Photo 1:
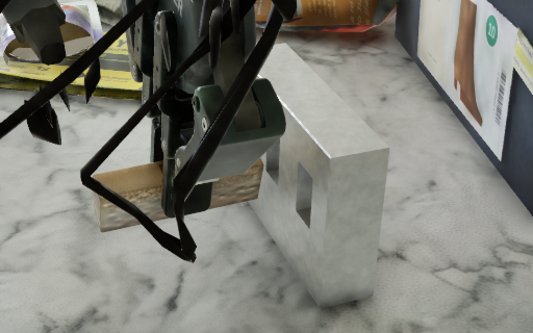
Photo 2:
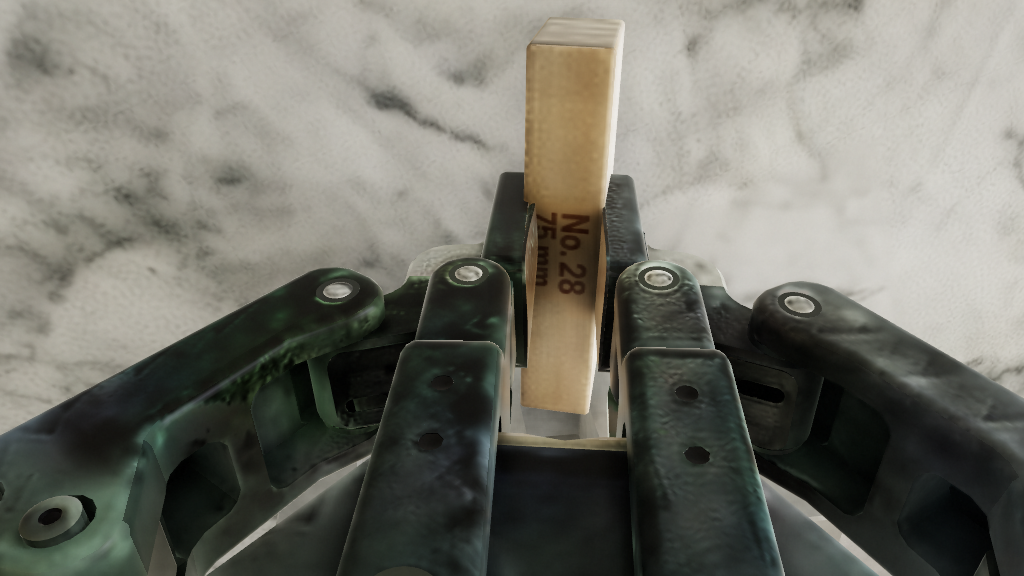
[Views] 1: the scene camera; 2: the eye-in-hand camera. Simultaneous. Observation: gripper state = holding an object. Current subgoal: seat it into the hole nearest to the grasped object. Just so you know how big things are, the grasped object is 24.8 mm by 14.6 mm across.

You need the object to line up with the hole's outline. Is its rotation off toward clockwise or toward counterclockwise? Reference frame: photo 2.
It's off toward clockwise.
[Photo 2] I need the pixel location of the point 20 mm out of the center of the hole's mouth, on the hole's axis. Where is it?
x=565, y=354
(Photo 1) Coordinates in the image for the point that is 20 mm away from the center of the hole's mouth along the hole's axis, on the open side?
x=231, y=161
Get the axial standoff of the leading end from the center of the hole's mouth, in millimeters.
7 mm
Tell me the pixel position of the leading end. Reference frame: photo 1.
x=256, y=171
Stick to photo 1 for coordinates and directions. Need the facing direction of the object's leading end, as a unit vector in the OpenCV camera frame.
[0.93, -0.19, 0.32]
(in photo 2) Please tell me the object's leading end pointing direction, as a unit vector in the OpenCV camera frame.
[-0.01, 0.86, 0.50]
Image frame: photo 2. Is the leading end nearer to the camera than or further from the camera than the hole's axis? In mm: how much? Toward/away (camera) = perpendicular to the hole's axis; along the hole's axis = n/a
further, 8 mm
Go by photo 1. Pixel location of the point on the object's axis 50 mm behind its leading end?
x=151, y=192
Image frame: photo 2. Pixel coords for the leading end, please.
x=561, y=377
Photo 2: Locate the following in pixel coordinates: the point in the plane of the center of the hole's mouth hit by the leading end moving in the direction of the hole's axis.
x=559, y=402
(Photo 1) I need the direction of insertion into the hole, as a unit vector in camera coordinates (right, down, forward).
[0.93, -0.17, 0.33]
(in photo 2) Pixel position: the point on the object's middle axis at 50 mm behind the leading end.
x=572, y=166
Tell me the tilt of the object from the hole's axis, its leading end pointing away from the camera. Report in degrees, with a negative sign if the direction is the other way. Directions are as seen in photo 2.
-1
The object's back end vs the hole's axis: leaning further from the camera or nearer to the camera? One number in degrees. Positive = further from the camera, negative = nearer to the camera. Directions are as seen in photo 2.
+1
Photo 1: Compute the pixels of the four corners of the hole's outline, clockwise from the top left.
x=267, y=122, x=280, y=138, x=278, y=186, x=265, y=170
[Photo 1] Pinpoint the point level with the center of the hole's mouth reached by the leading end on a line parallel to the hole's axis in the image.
x=271, y=168
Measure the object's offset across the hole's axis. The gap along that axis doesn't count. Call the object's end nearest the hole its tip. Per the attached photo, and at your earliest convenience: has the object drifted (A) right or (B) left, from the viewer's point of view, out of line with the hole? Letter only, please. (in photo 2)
B
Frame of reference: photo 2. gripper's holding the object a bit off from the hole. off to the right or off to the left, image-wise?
to the left
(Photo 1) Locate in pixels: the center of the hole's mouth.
x=272, y=154
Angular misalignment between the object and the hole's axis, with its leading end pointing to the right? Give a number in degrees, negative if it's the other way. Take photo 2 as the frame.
+1
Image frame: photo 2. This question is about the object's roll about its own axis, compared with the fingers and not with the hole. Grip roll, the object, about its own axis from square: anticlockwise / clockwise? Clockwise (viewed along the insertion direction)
clockwise
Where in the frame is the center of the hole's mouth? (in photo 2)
x=560, y=427
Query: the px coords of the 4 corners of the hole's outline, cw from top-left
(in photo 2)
x=517, y=392, x=582, y=387, x=609, y=466, x=535, y=473
